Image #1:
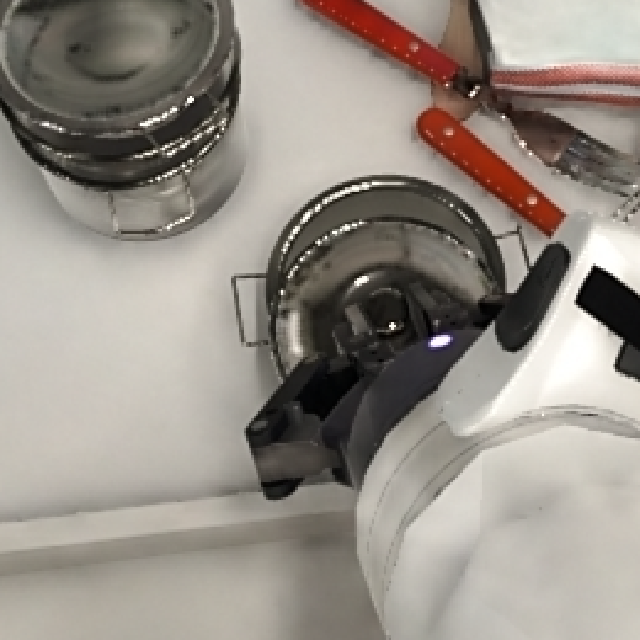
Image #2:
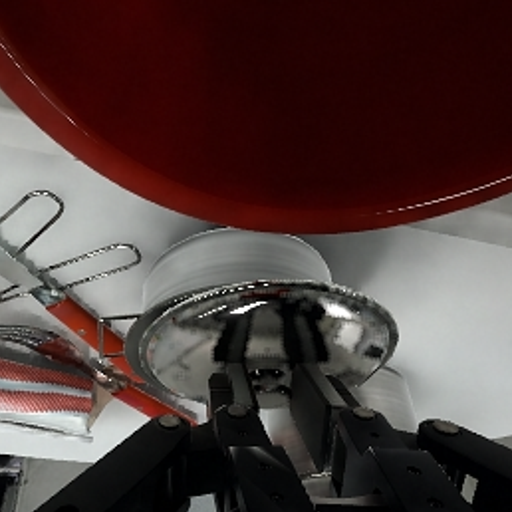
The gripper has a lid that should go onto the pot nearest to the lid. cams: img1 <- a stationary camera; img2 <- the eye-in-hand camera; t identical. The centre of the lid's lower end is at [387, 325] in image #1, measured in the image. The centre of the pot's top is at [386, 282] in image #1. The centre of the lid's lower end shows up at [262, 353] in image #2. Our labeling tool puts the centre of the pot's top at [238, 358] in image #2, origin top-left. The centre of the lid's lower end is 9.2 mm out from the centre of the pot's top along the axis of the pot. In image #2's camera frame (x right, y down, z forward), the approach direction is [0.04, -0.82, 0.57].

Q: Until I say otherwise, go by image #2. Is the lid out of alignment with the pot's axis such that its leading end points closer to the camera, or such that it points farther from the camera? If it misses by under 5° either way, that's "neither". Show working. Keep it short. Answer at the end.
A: If it were straight, the lid would be seen about 60° from end-on
It's seen about 61° from end-on
Its back end leans 61 - 60 = 1° farther from the camera, so its leading end points closer to the camera
So: neither
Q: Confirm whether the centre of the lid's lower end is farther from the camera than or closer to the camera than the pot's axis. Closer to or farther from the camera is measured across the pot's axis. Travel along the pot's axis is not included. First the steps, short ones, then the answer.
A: Image #2: leading end at [262, 353], pot at [238, 358]
Image #1: leading end at [387, 325], pot at [386, 282]
Let g be the gap along the axis, d the offset away from image #2's camera, and s the offset to the right in image #2
s ≈ 9.8 mm
In image #2 it looks -1.5 mm out along the axis: 0.87 g + 0.49 d - 0.01 s = -1.5
In image #1 it looks -17.1 mm out along the axis: 0.35 g + 0.84 d - 0.42 s = -17.1
Solving: g = 9.3 mm, d = -19.3 mm
So: Closer
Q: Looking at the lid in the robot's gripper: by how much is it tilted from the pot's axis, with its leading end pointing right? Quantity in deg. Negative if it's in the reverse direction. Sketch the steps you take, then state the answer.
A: Leading end at [262, 353]
10 mm back along its center line: [265, 377]
If it were straight, that would be at [264, 377]
The difference has a component of 0.2 px right
At about 2.74 px/mm, that's 0.2 / 2.74 = 0.1 mm
Its back end leans asin(0.1 / 10) = 1° that way, so its leading end points left
So: -1
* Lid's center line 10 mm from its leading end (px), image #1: [387, 316]
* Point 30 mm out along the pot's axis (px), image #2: [242, 425]
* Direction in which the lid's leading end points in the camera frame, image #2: [0.03, -0.83, 0.56]
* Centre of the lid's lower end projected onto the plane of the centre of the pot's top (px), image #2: [260, 333]
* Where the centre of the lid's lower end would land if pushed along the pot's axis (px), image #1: [387, 332]
